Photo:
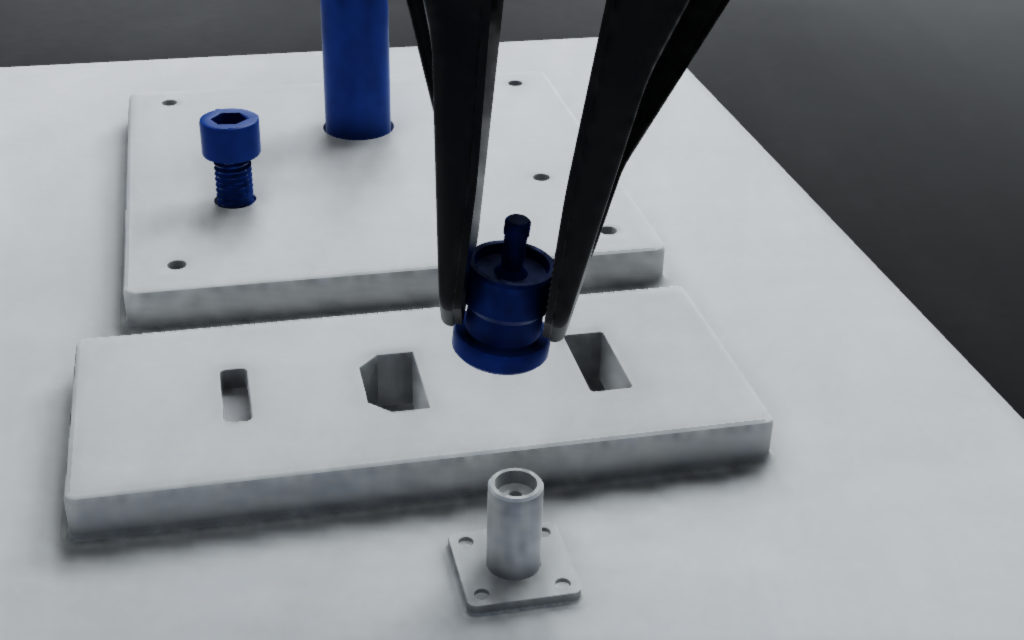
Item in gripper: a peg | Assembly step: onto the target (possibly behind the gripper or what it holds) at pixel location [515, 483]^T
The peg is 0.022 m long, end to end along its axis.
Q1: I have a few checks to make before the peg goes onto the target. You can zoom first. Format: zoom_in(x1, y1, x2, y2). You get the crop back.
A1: zoom_in(240, 110, 740, 610)
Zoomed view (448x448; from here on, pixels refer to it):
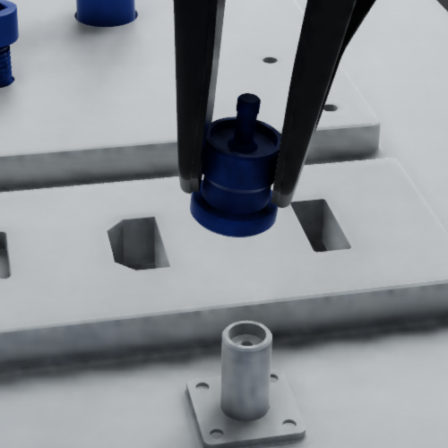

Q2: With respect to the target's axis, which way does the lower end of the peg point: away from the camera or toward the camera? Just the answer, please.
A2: away

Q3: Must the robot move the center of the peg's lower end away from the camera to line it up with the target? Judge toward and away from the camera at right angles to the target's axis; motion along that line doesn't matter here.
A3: no

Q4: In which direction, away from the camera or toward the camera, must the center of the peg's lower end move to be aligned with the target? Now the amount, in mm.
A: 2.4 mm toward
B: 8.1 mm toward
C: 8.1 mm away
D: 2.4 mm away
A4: B

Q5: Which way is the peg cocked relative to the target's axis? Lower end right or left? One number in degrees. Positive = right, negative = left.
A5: -6
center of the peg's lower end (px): [232, 213]
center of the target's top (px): [247, 334]
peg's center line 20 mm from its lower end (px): [248, 107]
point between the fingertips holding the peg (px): [238, 191]
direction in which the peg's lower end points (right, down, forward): [-0.12, 0.83, 0.54]
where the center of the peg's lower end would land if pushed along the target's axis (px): [230, 305]
